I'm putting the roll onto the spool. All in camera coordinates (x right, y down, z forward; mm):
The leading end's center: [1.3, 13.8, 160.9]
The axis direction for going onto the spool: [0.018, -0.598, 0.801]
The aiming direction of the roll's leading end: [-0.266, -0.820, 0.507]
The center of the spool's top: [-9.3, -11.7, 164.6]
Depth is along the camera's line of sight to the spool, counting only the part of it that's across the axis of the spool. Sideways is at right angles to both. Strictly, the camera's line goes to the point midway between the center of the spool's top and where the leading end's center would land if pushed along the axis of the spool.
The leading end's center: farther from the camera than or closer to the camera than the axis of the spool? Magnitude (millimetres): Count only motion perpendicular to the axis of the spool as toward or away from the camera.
17.4 mm farther

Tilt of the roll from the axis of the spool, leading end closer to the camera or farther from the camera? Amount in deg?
21° closer

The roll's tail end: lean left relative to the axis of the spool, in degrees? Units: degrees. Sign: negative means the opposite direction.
-18

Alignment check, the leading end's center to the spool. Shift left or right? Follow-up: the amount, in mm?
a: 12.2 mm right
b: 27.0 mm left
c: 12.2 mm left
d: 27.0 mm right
c
